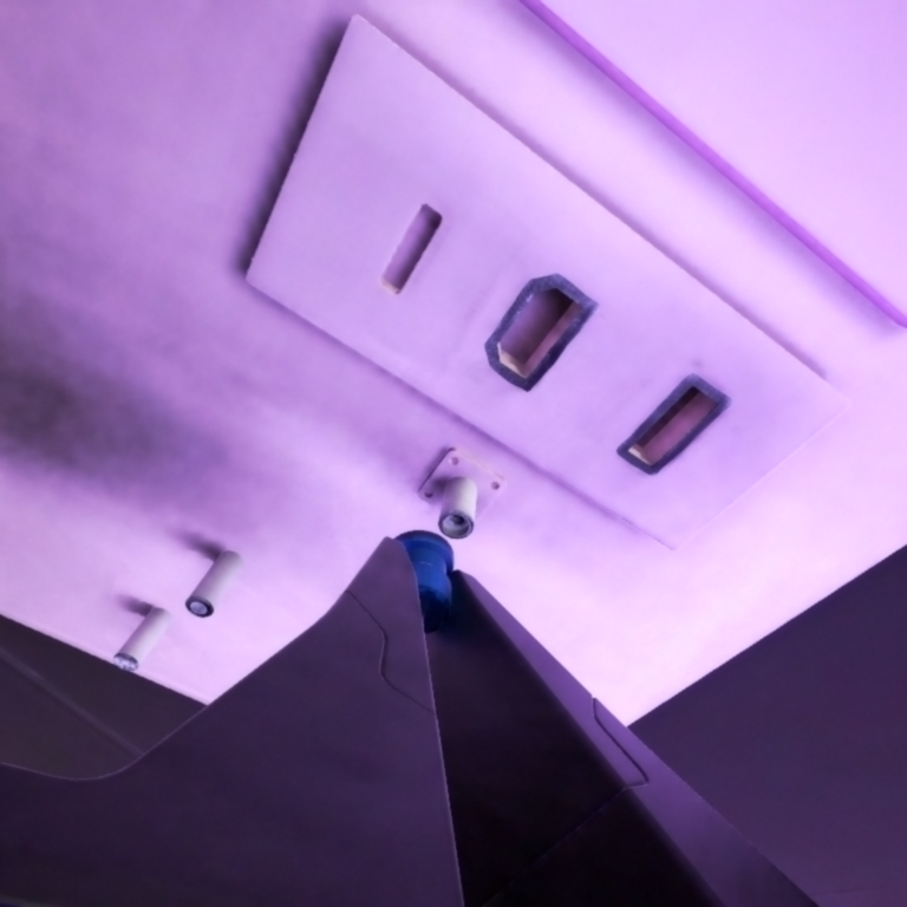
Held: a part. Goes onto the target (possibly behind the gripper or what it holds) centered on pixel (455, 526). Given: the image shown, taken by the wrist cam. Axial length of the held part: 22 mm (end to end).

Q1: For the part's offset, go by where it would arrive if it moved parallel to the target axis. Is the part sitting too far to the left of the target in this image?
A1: Yes
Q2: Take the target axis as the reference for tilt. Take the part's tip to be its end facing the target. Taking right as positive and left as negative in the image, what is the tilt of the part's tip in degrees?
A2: -6°
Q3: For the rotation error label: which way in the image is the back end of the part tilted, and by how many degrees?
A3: Right, 6°
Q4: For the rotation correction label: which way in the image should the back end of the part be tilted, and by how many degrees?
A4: Left, 6°
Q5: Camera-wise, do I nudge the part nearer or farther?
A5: farther
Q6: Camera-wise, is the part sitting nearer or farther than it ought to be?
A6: nearer
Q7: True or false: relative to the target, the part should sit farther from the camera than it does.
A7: True
